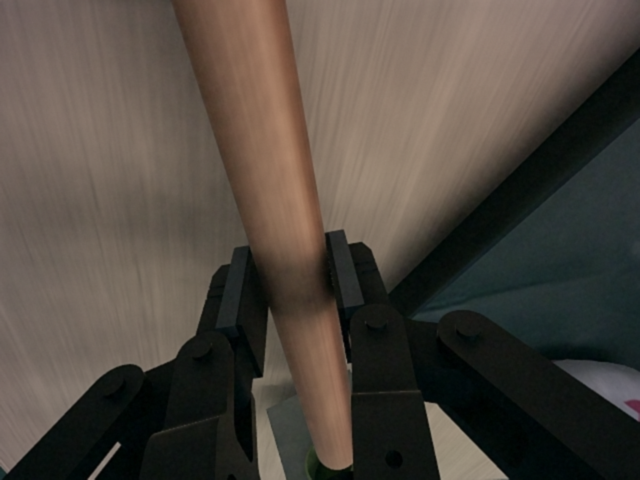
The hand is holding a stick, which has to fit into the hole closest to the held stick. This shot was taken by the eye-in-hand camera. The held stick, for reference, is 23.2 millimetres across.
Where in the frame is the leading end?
[337, 446]
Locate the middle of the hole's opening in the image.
[329, 461]
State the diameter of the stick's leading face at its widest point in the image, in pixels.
47
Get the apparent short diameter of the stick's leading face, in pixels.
44
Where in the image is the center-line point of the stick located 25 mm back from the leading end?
[331, 421]
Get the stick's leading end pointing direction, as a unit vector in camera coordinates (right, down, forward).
[0.14, 0.81, 0.57]
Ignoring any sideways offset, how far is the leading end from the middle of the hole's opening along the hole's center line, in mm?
18 mm
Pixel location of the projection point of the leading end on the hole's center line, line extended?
[324, 449]
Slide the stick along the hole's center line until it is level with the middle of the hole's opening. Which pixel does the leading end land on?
[342, 459]
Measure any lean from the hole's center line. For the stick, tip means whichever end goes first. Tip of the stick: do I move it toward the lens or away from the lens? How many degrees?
Away from the lens, 3°
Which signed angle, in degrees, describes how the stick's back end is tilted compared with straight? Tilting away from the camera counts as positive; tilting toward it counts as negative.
+3°
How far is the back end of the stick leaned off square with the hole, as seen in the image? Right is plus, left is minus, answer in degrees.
2°
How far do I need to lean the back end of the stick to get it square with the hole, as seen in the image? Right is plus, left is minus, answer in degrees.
-2°
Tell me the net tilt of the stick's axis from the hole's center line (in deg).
4
